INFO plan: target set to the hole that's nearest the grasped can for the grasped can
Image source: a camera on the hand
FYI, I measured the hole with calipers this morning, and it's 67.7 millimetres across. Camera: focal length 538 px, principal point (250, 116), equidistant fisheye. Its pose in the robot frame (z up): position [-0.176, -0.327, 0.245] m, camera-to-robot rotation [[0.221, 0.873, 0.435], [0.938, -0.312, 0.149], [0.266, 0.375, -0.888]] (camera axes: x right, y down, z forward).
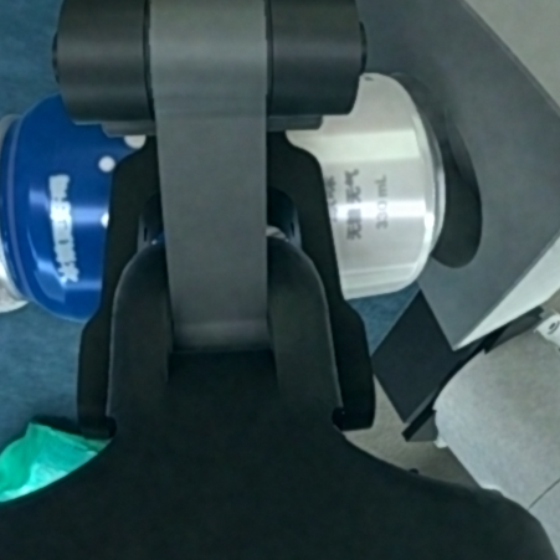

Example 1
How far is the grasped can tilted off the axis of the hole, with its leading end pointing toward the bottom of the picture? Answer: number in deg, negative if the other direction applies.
14
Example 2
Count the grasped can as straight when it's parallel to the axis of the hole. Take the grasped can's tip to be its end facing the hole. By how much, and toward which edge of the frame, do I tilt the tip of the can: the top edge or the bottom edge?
14° toward the top edge
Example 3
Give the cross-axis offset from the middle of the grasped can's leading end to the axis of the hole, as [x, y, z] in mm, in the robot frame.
[6.6, -0.1, -9.2]
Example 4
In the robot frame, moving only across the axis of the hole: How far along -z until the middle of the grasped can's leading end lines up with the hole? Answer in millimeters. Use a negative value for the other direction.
9.2
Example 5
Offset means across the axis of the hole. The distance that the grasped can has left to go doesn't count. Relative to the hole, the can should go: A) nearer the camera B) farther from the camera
B
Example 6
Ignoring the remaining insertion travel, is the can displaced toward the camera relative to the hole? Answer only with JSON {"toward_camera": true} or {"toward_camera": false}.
{"toward_camera": true}
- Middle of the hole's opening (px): (421, 172)
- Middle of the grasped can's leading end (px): (407, 179)
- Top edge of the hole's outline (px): (385, 78)
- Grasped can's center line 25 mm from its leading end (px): (329, 187)
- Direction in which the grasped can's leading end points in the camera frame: [0.99, -0.06, 0.14]
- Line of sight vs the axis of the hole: 66 degrees
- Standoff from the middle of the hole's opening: 10.4 mm
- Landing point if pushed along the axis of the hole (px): (436, 168)
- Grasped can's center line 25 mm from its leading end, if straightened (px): (333, 208)
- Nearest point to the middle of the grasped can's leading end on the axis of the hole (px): (394, 183)
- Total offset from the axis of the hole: 11.3 mm
